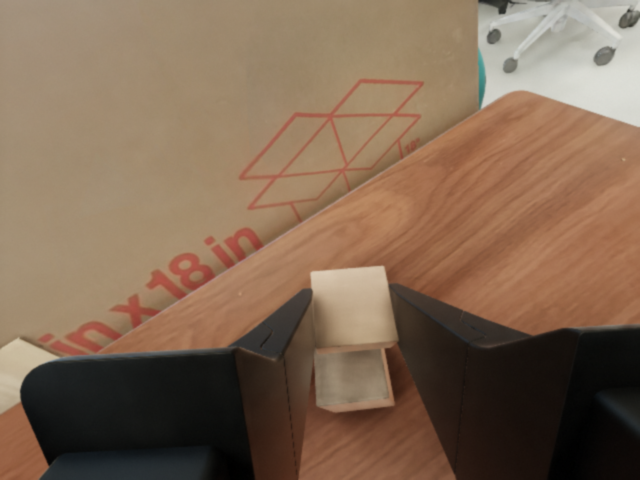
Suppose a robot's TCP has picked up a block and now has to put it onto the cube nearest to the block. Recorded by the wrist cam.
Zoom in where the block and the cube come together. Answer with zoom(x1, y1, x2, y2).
zoom(210, 230, 450, 470)
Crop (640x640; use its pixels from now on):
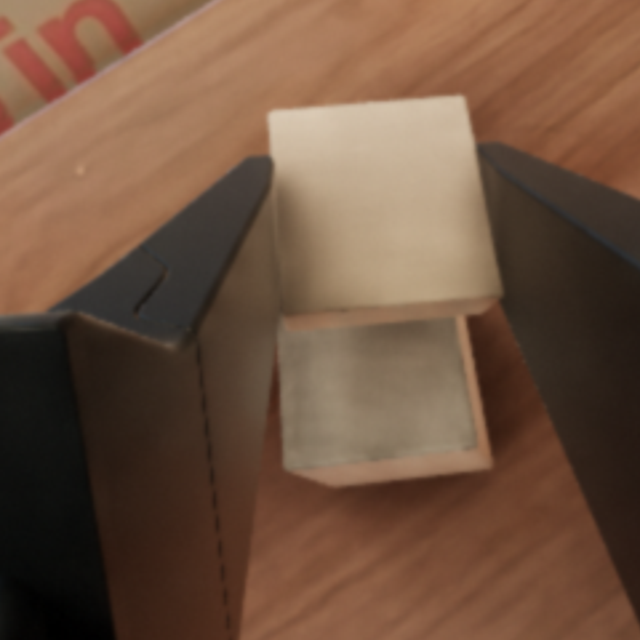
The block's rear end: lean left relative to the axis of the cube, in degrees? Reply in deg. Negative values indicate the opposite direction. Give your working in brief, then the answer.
Leading end at (372, 226)
10 mm back along its center line: (376, 208)
If it were straight, that would be at (359, 201)
The difference has a component of 15.9 px right
At about 6.94 px/mm, that's 15.9 / 6.94 = 2.3 mm
Its rear end leans asin(2.3 / 10) = 13° that way, so its leading end points left
Answer: -13
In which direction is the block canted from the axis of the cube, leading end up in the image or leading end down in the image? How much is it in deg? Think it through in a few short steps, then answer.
Leading end at (372, 226)
10 mm back along its center line: (376, 208)
If it were straight, that would be at (359, 201)
The difference has a component of 7.4 px down in the image
At about 6.68 px/mm, that's 7.4 / 6.68 = 1.1 mm
Its rear end leans asin(1.1 / 10) = 6° that way, so its leading end points up in the image
Answer: up, 6°
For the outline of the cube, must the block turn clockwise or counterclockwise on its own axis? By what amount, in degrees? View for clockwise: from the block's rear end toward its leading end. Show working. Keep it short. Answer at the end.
Across its leading end, its midline runs from (278, 234) to (465, 218)
Matched to the cube, that would run from (278, 234) to (465, 217)
So it's rolled about 0°
Answer: 0°
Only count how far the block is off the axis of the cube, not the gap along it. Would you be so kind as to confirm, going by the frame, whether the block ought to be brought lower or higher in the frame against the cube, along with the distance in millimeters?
Lower, 16.0 mm
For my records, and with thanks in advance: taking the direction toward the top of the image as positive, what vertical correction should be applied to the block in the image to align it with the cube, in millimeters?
-16.0 mm
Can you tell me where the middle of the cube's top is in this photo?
(366, 353)
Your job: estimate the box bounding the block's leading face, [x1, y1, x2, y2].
[272, 131, 484, 332]
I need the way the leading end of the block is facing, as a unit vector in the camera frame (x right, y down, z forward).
[0.03, 0.49, 0.87]
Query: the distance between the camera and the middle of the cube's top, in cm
12.6 cm
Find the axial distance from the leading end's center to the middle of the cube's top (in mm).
10.4 mm
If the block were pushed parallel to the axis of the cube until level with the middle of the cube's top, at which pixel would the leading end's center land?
(383, 248)
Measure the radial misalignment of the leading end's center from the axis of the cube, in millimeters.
16.4 mm
